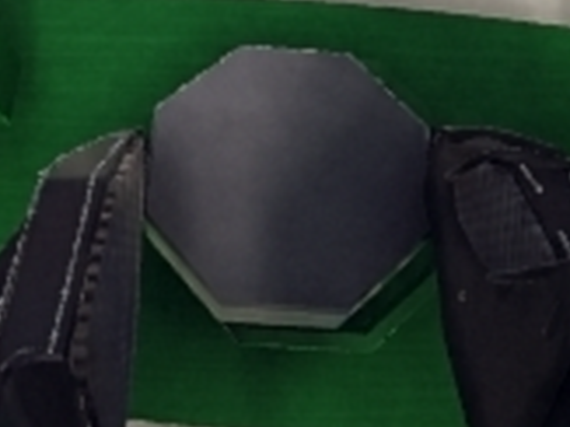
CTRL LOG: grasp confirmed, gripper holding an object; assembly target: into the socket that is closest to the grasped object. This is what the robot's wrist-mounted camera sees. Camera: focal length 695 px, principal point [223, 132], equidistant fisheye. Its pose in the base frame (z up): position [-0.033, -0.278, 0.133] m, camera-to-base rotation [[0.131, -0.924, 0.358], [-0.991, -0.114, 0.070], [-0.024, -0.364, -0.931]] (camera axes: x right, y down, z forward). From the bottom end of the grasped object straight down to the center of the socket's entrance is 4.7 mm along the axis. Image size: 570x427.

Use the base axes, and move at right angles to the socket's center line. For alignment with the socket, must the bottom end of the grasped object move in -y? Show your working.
Move right ≈ 4.8 mm, along [-0.17, -0.99, 0.00]
Move away from the camera ≈ 3.4 mm, along [0.99, -0.17, 0.00]
y: 4.8 × -0.99 + 3.4 × -0.17 = -5.3 mm
Answer: Yes

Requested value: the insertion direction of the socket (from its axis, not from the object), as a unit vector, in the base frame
[0.00, 0.00, -1.00]

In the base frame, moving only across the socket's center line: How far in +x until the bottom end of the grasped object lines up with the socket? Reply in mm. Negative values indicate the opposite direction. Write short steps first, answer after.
Move right ≈ 4.8 mm, along [-0.17, -0.99, 0.00]
Move away from the camera ≈ 3.4 mm, along [0.99, -0.17, 0.00]
x: 4.8 × -0.17 + 3.4 × 0.99 = 2.6 mm
Answer: 2.6

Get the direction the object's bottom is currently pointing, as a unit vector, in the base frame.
[-0.09, 0.02, -1.00]

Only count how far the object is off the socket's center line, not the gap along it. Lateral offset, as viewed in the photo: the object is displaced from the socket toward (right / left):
Left

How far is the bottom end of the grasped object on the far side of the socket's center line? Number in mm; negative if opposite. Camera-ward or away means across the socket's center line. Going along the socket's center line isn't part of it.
-3.4

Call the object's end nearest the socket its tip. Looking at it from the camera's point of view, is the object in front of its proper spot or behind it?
front

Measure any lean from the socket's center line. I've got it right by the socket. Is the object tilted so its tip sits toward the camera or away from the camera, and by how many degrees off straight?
Tip toward the camera, 5°

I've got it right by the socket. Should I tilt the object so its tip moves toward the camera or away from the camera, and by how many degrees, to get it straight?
Tip away from the camera, 5°
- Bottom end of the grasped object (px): [284, 196]
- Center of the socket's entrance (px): [314, 192]
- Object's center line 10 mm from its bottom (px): [290, 172]
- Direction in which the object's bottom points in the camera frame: [-0.01, 0.45, 0.90]
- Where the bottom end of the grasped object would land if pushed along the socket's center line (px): [283, 203]
